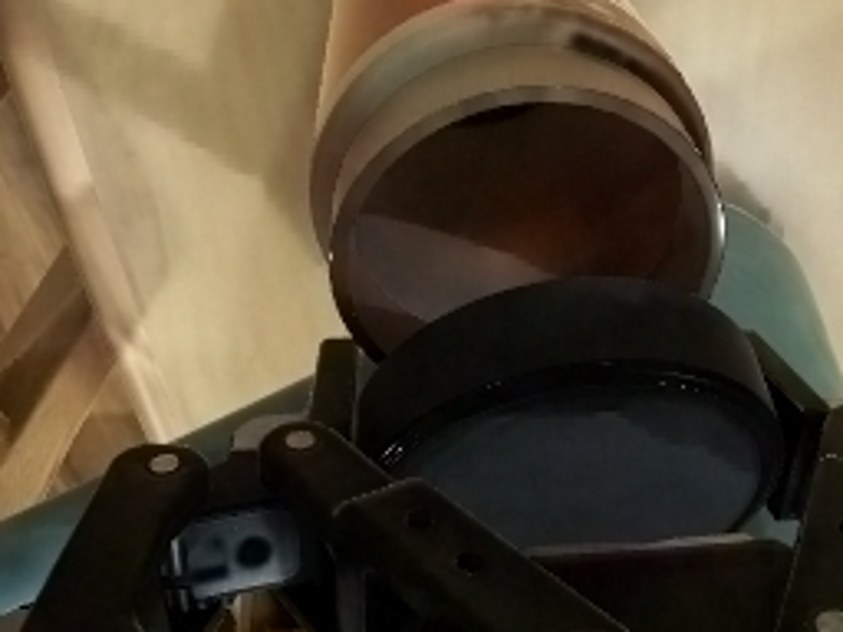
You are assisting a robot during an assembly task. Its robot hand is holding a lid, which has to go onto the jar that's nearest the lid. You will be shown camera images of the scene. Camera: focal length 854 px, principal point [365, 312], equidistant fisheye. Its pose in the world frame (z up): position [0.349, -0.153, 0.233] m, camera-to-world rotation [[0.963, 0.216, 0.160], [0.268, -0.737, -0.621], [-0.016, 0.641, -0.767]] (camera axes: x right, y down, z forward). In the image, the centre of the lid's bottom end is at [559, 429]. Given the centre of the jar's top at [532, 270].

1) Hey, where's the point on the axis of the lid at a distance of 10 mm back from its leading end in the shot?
[568, 475]
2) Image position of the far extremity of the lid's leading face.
[579, 529]
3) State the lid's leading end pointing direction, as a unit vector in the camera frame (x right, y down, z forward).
[0.00, -0.70, 0.71]
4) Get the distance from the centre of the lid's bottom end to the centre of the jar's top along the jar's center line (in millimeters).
8.3 mm
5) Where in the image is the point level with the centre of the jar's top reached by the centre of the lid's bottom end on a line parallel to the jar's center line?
[553, 396]
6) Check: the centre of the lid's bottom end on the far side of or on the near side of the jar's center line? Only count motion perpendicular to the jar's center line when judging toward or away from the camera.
Far side
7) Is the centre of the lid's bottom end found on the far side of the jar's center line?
Yes
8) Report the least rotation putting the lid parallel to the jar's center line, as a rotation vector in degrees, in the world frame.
[-4, -2, 0]
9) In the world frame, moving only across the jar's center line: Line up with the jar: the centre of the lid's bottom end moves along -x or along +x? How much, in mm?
-x, 15.2 mm
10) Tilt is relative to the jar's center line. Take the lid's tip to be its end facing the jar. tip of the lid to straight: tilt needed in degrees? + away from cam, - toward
+5°
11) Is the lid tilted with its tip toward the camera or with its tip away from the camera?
It's tilted 5° with its tip toward the camera.
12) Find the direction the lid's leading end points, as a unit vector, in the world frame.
[-0.04, 0.08, -1.00]
